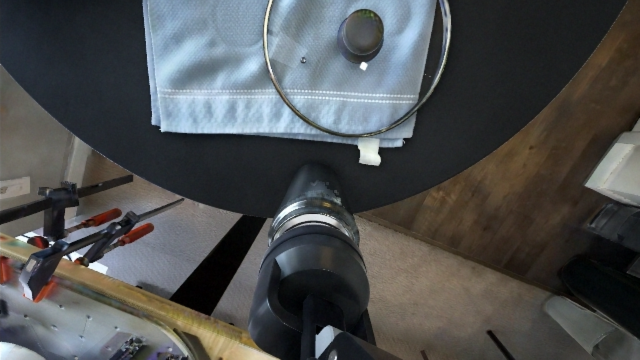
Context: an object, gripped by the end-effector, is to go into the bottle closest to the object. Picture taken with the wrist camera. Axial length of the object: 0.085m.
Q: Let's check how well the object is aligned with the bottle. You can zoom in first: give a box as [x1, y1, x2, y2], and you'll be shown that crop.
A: [230, 190, 400, 360]
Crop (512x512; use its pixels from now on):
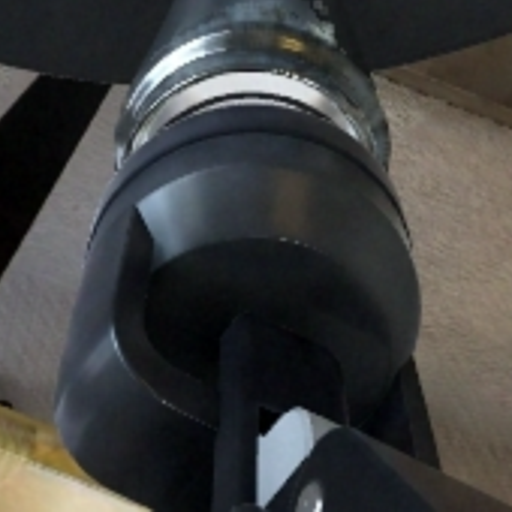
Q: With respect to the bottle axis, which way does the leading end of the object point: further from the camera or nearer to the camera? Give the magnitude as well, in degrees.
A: 0°
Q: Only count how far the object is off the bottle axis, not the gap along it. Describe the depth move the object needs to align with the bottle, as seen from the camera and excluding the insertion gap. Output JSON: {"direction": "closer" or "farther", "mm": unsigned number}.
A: {"direction": "closer", "mm": 3}
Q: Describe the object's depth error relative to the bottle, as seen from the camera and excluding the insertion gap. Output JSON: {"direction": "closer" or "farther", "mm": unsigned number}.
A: {"direction": "farther", "mm": 3}
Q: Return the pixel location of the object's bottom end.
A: (249, 202)
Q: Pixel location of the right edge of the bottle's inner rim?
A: (374, 194)
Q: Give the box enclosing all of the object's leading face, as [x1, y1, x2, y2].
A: [128, 90, 368, 306]
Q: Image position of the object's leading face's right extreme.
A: (368, 205)
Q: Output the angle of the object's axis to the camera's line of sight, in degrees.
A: 32°
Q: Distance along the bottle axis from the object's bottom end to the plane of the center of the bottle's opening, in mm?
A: 2 mm
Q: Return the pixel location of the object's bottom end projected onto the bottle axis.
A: (250, 191)
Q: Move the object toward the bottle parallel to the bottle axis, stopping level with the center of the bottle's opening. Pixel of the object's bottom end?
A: (249, 199)
